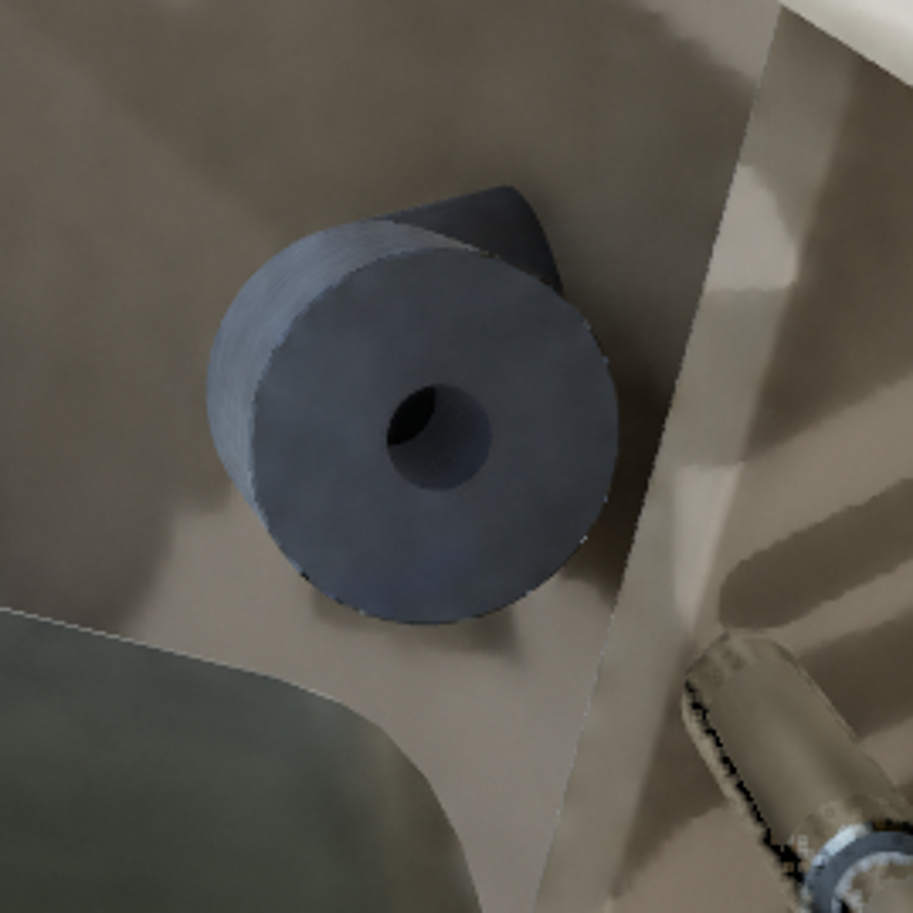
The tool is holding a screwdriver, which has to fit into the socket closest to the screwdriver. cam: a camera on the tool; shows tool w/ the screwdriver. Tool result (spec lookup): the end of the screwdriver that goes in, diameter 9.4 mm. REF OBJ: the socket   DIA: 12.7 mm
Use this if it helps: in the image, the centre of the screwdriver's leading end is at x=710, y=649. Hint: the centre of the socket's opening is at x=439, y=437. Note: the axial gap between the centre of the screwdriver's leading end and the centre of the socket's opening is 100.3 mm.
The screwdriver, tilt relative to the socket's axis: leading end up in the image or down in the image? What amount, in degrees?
3.4° up
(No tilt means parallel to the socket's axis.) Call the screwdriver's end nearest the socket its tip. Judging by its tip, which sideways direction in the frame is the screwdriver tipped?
Right
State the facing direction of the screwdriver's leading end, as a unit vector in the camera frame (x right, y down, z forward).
[-0.19, -0.10, 0.98]
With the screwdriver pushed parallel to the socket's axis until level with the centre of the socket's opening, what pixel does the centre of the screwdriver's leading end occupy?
x=437, y=436
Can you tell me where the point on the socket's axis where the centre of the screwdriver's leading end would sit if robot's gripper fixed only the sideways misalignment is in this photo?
x=713, y=650
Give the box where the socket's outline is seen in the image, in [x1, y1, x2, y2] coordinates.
[387, 384, 491, 490]
